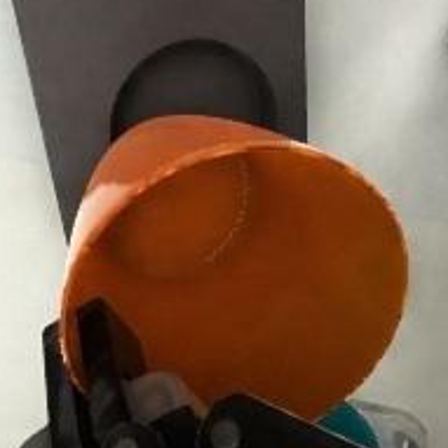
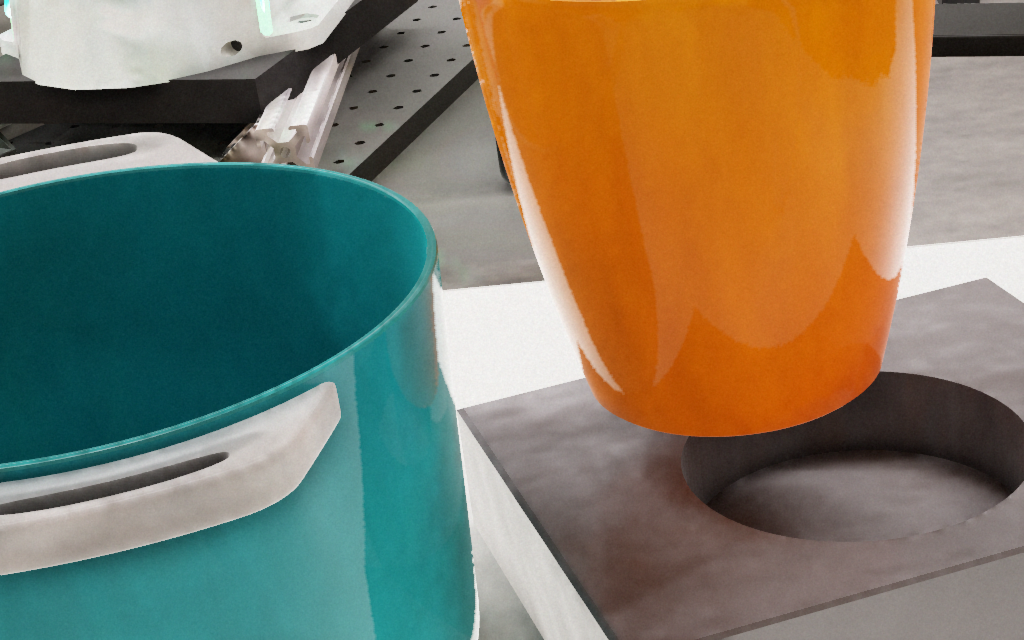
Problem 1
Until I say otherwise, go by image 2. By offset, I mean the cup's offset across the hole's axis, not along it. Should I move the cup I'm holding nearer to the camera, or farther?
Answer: I should move it nearer.
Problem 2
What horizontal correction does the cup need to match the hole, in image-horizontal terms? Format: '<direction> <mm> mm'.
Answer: right 19.7 mm
